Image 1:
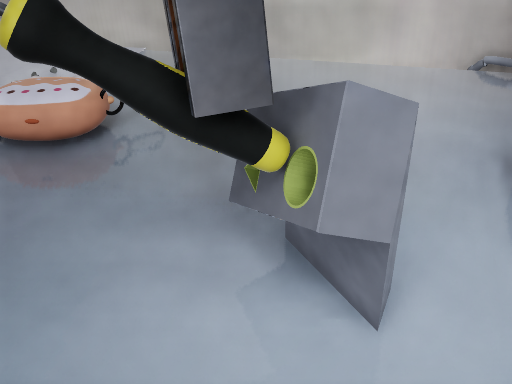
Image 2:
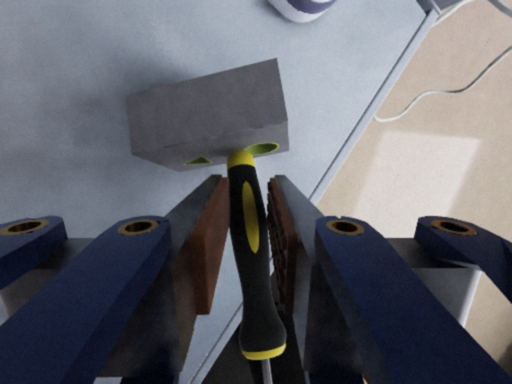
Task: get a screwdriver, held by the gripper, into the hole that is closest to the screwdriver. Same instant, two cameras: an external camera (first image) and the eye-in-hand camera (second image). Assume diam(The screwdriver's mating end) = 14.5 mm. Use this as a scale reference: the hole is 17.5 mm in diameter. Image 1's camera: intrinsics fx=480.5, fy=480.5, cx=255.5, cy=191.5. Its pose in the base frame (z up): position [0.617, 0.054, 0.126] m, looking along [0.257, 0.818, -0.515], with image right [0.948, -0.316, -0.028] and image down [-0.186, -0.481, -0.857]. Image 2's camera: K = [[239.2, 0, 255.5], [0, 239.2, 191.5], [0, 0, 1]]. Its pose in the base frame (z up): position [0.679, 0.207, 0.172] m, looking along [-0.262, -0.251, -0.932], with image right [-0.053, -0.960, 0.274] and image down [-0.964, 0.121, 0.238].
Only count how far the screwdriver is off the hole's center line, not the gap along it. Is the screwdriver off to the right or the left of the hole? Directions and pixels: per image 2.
It's off to the left.
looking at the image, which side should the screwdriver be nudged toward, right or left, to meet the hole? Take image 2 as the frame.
right
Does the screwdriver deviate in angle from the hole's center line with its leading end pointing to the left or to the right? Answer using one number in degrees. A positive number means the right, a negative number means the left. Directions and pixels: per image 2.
1
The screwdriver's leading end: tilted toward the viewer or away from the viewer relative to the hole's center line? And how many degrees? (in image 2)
14° away
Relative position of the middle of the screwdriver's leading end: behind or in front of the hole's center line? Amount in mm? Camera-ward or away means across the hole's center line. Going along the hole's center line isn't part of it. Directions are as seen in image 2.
3.8 mm in front
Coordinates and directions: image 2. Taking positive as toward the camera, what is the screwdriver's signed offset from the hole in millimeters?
+3.8 mm
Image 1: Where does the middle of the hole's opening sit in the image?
(299, 177)
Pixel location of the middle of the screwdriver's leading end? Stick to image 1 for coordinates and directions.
(282, 157)
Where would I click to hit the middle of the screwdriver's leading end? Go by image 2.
(239, 153)
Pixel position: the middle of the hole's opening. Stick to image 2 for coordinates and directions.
(260, 149)
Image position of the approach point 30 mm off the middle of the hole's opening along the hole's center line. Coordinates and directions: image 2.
(269, 207)
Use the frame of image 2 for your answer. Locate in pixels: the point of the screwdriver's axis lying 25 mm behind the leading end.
(245, 202)
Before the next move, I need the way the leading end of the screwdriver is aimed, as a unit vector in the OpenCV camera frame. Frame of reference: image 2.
[-0.13, -0.93, 0.35]
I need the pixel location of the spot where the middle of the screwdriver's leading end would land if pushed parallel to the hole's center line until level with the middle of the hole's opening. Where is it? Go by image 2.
(238, 150)
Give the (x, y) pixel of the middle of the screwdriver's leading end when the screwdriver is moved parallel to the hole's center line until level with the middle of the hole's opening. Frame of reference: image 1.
(287, 158)
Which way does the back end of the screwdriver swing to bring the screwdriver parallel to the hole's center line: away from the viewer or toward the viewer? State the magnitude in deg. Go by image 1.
1° away
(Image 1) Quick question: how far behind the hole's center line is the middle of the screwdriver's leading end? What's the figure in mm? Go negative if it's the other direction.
10.2
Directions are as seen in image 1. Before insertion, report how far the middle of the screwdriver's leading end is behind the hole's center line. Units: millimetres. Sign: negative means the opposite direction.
10.2
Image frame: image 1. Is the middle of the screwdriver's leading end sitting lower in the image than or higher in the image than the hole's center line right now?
higher
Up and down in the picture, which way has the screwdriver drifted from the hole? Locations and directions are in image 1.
Up
